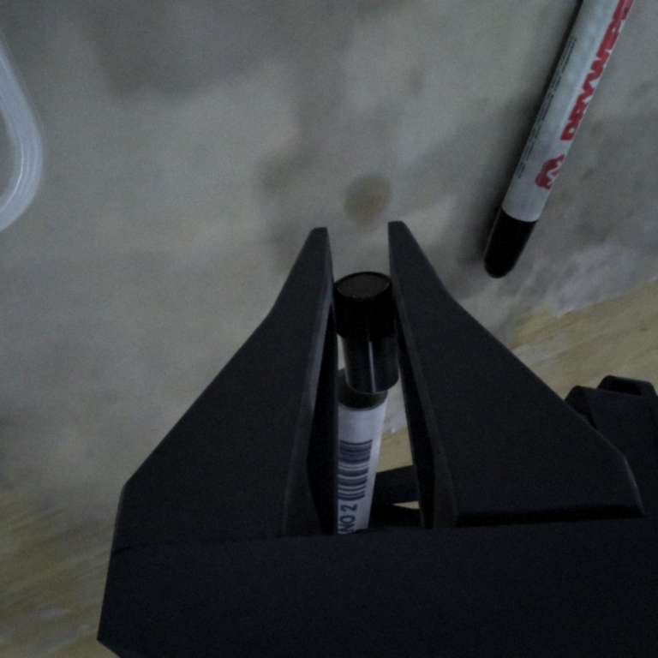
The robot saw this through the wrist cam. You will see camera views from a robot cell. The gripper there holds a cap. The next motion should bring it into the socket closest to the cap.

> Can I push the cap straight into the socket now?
No. Tilt the cap's back end 11 degrees to the right and 11 degrees nearer to the camera, pivoting on its leading end. Shift the cap 3 mm to the left and 1 mm further from the camera. Then push it straight in.
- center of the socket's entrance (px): (357, 387)
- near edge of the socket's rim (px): (354, 408)
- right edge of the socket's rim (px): (383, 391)
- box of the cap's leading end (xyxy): [346, 363, 399, 395]
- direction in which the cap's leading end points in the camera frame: [0.12, 0.85, 0.52]
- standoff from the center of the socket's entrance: 5 mm
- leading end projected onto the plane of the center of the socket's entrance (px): (371, 394)
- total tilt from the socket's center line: 15 degrees
